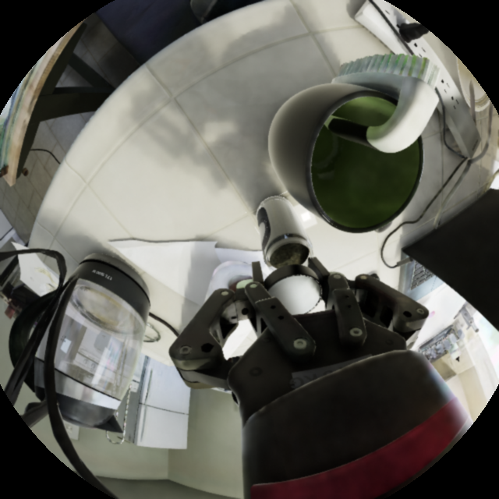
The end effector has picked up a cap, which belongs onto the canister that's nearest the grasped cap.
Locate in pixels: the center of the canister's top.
x=289, y=256
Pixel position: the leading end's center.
x=290, y=288
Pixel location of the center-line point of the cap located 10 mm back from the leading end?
x=293, y=297
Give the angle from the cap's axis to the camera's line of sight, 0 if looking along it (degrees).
43 degrees
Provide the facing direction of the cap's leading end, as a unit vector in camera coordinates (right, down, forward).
[-0.04, -0.48, 0.87]
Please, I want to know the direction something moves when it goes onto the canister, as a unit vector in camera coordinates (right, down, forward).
[-0.05, -0.62, 0.78]
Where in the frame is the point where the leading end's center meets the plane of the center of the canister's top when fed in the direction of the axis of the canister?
x=283, y=263
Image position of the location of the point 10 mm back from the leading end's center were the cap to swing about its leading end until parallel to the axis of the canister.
x=292, y=298
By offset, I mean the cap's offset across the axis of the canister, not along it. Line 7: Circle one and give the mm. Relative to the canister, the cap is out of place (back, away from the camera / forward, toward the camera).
Back, away from the camera, 6.6 mm
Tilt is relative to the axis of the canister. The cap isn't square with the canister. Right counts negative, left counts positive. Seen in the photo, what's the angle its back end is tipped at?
-3°
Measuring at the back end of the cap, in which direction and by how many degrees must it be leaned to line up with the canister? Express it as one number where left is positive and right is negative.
+3°
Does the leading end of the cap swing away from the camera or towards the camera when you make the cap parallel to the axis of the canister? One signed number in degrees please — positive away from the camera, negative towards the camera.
-9
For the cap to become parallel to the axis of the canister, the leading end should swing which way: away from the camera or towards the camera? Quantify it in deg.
Towards, 9 degrees
